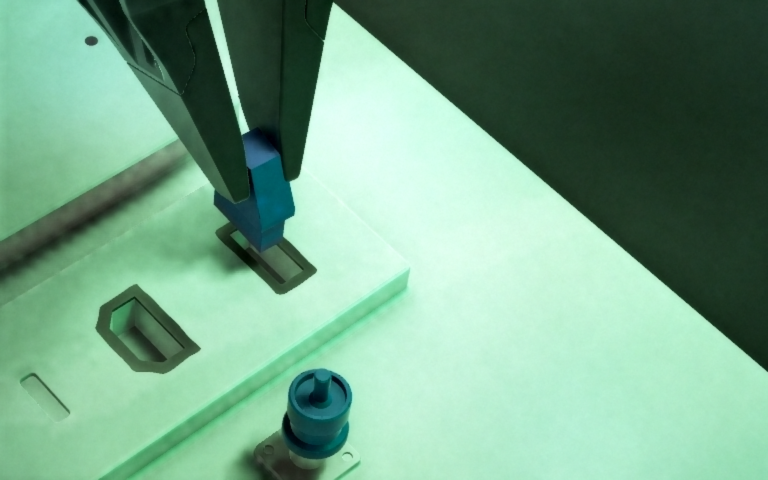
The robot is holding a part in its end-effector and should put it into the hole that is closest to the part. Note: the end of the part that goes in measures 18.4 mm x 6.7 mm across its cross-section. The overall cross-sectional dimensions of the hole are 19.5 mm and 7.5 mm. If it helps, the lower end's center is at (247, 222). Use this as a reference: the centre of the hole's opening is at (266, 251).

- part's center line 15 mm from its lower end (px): (251, 179)
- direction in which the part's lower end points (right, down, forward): [-0.11, 0.64, 0.76]
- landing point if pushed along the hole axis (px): (246, 241)
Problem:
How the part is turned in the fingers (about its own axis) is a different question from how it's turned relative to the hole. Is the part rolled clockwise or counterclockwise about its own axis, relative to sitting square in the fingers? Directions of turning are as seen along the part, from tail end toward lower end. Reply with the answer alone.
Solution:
counterclockwise
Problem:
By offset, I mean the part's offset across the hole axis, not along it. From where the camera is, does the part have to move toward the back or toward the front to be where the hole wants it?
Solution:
front
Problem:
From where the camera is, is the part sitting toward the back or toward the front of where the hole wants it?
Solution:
back
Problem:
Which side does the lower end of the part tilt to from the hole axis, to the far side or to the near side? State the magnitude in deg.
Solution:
near side, 1°
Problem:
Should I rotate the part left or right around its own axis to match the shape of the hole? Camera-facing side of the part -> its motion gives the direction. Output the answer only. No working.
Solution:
right
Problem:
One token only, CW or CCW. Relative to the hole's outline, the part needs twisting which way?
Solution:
CCW
